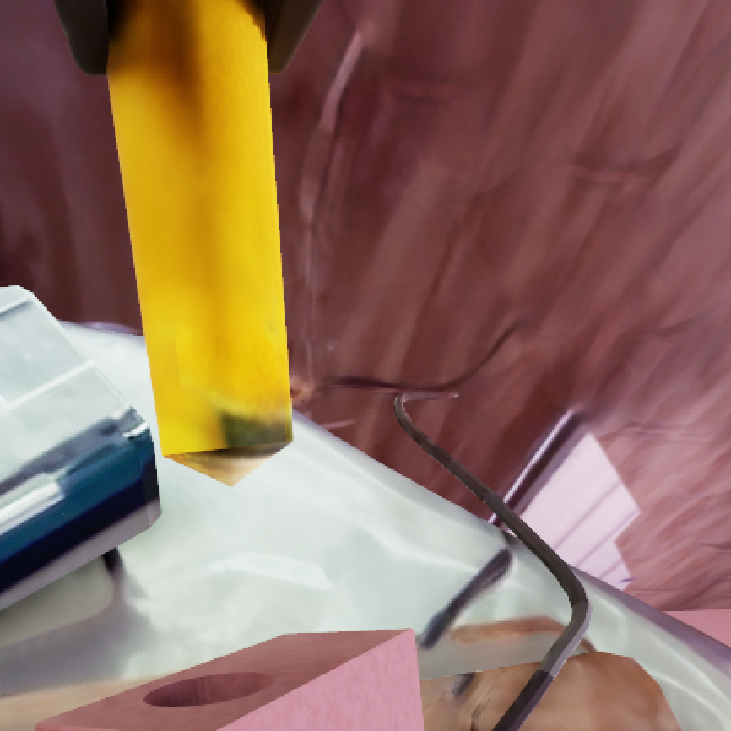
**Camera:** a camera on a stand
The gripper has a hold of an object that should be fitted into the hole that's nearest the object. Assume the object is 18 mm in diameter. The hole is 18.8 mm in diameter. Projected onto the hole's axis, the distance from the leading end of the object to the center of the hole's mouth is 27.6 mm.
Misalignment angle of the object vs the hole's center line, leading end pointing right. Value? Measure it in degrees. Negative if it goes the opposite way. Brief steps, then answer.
Leading end at (231, 487)
30 mm back along its center line: (204, 234)
If it were straight, that would be at (199, 255)
The difference has a component of 5.9 px right
At about 7.87 px/mm, that's 5.9 / 7.87 = 0.7 mm
Its tail end leans asin(0.7 / 30) = 1° that way, so its leading end points left
So: -1
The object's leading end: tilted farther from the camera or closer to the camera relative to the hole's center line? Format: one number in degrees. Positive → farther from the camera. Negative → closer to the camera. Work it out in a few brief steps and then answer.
If it were straight, the object would be seen about 97° from end-on
It's seen about 86° from end-on
Its tail end leans 97 - 86 = 11° closer to the camera, so its leading end points farther from the camera
So: 11
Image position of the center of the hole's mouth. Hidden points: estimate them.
(209, 688)
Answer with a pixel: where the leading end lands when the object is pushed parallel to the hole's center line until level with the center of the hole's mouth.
(258, 679)
